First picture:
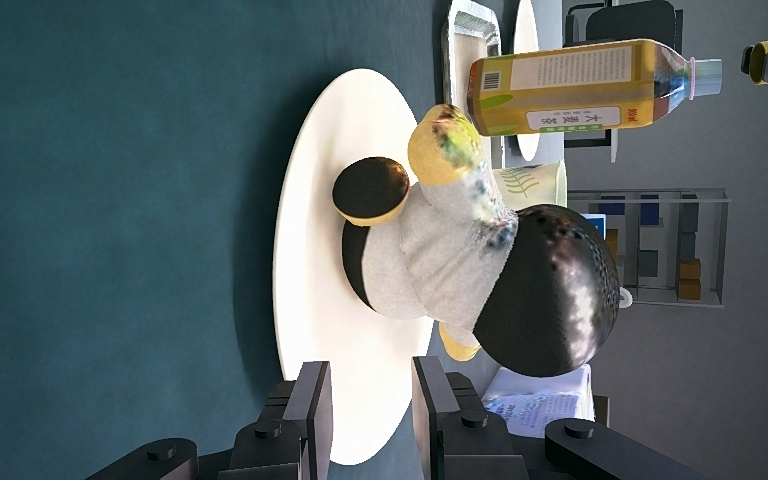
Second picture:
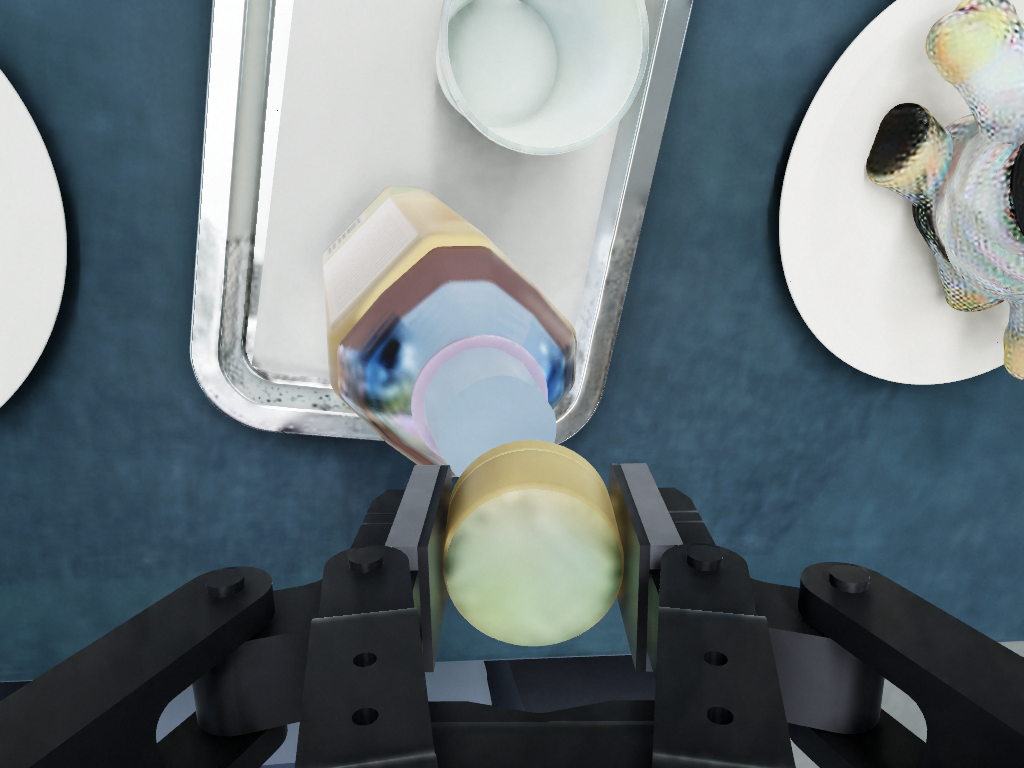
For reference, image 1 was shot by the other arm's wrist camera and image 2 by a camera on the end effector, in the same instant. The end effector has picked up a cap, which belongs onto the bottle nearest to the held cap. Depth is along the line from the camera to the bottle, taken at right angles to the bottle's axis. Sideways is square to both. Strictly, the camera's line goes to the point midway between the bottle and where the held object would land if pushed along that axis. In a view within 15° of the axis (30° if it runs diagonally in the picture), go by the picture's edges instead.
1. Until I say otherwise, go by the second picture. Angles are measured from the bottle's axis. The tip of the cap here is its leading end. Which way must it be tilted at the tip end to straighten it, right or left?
left
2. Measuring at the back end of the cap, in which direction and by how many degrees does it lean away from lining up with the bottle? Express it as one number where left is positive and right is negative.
+11°
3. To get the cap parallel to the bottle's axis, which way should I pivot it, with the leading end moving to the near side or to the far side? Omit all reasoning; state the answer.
Near side
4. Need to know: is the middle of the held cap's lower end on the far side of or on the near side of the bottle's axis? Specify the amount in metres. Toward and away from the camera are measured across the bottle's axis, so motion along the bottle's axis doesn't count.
Far side, 0.0074 m
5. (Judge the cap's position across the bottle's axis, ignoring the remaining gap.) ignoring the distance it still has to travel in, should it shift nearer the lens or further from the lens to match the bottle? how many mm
nearer the lens, 7.4 mm
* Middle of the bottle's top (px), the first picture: (719,76)
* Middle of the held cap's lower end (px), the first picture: (757,63)
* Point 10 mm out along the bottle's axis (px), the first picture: (734,75)
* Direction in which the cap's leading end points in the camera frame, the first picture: [-0.98, 0.05, 0.19]
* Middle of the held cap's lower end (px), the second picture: (529,515)
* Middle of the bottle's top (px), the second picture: (498,433)
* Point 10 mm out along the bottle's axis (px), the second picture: (507,450)
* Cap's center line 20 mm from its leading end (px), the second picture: (532,567)
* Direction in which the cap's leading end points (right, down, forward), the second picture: [0.00, -0.29, 0.96]
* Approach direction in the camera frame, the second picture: [-0.22, -0.31, 0.93]
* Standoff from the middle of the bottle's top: 0.0251 m
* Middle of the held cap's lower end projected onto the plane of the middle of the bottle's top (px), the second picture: (503,464)
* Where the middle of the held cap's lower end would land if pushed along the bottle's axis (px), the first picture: (720,66)
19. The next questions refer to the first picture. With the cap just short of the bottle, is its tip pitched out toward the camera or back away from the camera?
Out toward the camera
